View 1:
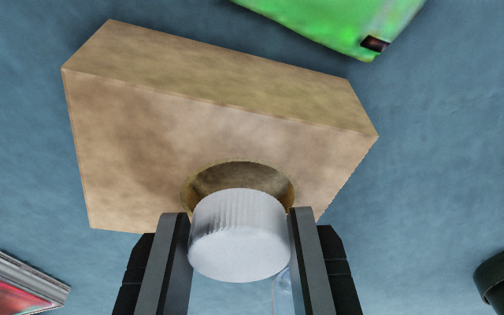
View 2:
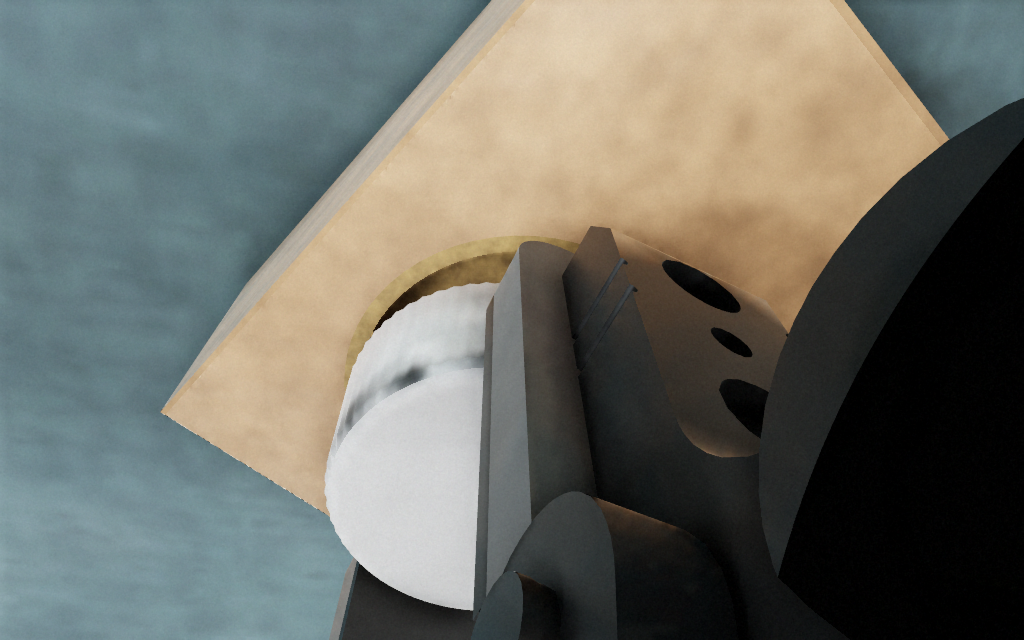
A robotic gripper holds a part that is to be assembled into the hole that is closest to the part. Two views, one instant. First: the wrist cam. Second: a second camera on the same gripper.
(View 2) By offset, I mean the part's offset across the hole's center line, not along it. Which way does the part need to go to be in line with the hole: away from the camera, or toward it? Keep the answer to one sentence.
It needs to go away from the camera.

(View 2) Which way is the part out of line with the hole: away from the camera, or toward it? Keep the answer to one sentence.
It is out of line toward the camera.

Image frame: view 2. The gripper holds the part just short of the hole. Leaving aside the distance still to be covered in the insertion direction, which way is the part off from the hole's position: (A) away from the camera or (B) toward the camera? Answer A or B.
B

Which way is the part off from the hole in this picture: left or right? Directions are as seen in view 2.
left

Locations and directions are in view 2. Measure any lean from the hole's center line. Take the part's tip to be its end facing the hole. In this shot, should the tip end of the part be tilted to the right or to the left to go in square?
It should be tilted to the right.

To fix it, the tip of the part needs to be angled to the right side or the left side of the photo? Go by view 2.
It needs to be angled to the right side.
